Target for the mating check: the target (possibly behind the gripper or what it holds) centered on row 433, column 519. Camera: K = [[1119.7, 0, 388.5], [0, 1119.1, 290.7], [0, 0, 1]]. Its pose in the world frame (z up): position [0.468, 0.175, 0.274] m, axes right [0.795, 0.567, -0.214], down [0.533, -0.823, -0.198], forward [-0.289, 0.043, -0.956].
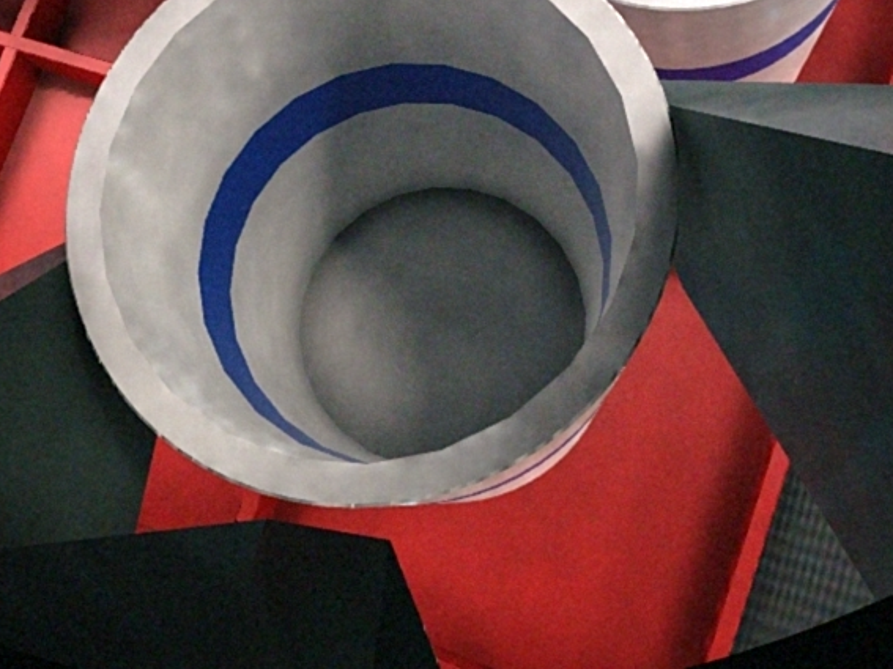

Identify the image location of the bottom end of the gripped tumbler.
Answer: [450, 342]

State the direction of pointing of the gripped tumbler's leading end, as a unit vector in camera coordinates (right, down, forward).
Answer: [0.17, 0.24, 0.96]

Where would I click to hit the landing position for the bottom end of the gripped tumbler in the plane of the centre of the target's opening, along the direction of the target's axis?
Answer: [479, 370]

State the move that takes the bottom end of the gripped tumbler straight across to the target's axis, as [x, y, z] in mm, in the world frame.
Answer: [11.1, -4.9, 0.0]

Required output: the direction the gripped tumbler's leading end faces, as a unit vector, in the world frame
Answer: [-0.02, -0.06, -1.00]

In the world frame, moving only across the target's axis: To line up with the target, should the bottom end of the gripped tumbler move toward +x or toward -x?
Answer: +x

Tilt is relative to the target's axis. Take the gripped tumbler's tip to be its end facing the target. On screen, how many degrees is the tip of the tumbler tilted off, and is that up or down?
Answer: 2°, down

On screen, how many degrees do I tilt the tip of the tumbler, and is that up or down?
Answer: 2°, up

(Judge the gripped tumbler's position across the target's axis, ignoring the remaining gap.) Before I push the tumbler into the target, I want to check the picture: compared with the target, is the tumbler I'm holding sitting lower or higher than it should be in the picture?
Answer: higher
